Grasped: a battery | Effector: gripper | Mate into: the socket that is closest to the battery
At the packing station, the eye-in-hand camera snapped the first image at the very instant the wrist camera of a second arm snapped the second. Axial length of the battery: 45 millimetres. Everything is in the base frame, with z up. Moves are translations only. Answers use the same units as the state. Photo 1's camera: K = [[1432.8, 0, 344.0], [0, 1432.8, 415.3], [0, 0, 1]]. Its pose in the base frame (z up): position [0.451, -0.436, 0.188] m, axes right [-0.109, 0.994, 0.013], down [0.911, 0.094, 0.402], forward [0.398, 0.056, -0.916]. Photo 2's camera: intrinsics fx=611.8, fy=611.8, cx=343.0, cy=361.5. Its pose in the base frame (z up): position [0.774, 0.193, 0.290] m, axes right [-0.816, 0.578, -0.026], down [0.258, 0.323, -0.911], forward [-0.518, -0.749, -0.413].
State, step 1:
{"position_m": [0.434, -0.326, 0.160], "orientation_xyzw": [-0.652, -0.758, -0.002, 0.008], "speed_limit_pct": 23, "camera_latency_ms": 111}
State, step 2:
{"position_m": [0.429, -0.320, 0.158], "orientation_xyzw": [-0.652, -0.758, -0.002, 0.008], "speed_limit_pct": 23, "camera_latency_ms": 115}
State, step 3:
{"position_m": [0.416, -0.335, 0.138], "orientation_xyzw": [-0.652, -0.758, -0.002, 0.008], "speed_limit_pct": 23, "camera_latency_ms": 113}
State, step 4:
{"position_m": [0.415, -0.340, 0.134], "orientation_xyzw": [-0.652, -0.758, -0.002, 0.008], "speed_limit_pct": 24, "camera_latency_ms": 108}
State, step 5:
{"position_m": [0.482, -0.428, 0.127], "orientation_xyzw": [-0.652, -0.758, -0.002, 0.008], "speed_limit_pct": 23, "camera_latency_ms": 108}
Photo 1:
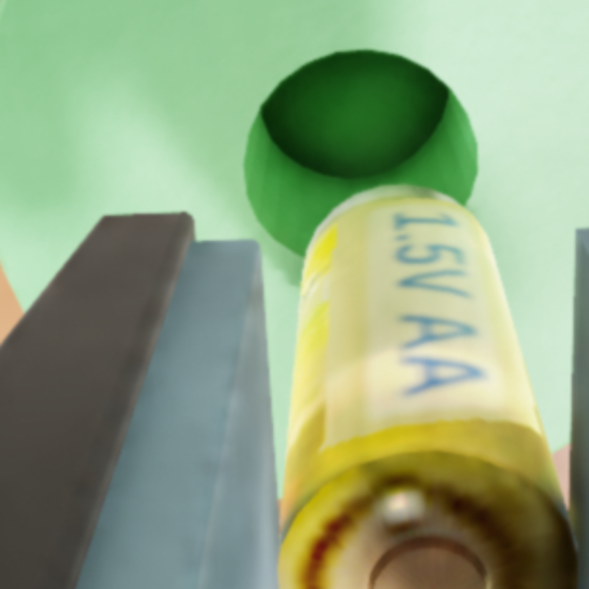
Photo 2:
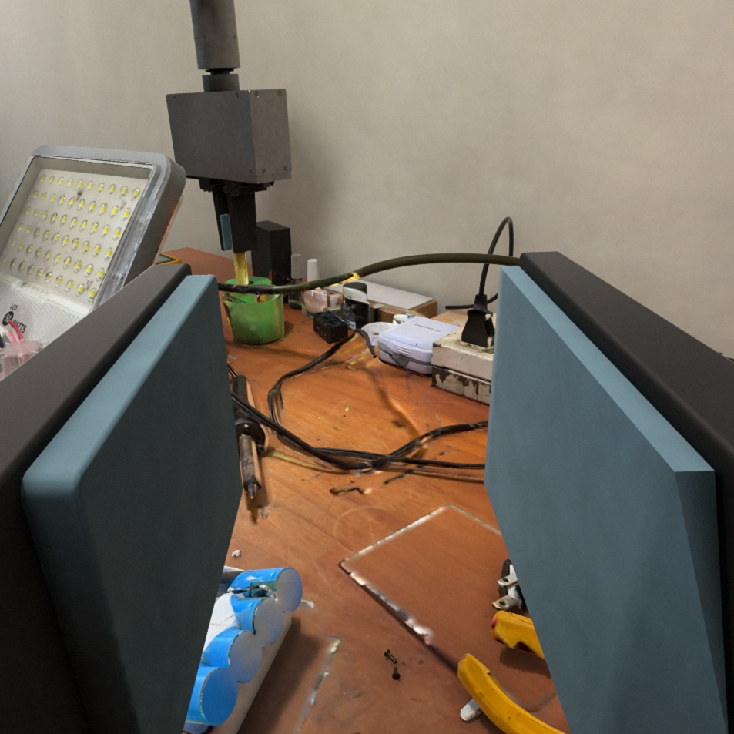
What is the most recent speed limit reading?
23%
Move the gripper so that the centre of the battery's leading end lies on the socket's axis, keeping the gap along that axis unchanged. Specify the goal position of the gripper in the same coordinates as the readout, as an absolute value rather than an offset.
[0.475, -0.432, 0.127]
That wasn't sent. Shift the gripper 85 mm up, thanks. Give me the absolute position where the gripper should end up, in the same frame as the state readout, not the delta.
[0.482, -0.428, 0.212]
